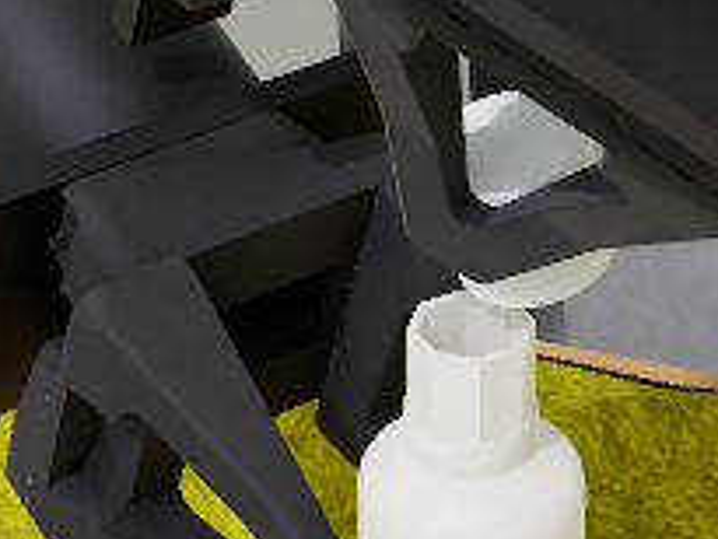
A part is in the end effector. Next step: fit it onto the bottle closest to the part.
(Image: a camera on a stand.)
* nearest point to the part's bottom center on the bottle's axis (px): (471, 275)
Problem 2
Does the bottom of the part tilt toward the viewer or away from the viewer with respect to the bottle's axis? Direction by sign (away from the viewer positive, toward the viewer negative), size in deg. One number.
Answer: 9
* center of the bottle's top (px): (471, 325)
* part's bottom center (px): (537, 252)
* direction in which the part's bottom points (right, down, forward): [0.23, 0.70, 0.68]
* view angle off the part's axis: 49°
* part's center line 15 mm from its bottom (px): (515, 180)
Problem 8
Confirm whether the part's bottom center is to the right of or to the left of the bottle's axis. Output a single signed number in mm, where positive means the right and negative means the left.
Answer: 10.1
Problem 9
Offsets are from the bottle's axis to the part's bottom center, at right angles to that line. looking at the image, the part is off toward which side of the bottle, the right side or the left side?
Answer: the right side
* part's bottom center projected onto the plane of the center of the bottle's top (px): (537, 301)
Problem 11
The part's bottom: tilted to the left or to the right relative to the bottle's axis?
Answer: right
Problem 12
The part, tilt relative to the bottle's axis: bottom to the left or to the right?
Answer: right
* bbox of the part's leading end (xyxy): [458, 197, 617, 309]
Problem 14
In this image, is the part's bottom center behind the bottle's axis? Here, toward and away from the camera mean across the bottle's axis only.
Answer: yes
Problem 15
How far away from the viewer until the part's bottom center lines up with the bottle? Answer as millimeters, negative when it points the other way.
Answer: -6.6
